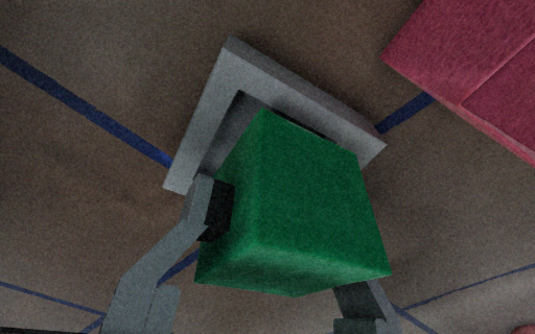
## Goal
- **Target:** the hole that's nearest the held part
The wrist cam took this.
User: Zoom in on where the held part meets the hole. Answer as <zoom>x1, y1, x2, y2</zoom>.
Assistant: <zoom>130, 0, 460, 330</zoom>
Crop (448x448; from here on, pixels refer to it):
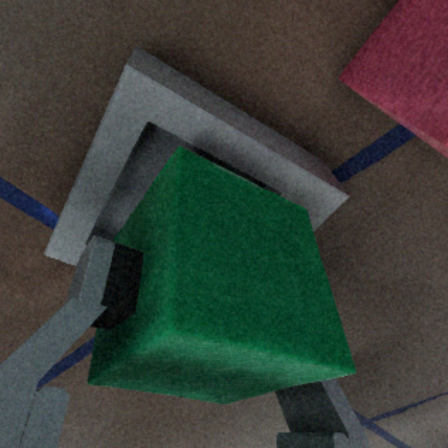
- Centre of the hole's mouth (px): (177, 220)
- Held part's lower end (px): (202, 227)
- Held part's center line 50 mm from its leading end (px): (198, 383)
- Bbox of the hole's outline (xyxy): [83, 119, 282, 289]
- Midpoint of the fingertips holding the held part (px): (206, 279)
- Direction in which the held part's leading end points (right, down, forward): [0.05, -0.77, 0.63]
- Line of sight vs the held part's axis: 51 degrees
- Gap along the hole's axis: 8.0 mm
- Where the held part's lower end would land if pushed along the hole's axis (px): (200, 213)

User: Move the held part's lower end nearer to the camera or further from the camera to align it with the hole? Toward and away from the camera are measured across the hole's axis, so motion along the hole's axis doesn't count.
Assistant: Further

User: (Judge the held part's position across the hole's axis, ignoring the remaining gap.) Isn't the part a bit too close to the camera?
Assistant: Yes

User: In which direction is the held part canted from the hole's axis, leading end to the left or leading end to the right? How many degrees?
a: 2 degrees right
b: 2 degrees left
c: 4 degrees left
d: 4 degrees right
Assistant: d

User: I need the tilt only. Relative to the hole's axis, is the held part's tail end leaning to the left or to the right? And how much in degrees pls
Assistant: Left, 4 degrees

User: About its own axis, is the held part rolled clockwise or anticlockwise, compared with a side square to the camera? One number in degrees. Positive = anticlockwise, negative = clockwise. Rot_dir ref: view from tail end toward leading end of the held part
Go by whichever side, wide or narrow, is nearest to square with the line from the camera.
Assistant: -32

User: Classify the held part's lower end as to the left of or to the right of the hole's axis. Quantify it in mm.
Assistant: Right, 8.5 mm

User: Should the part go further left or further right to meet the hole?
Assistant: left

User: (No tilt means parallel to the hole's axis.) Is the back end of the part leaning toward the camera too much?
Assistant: No
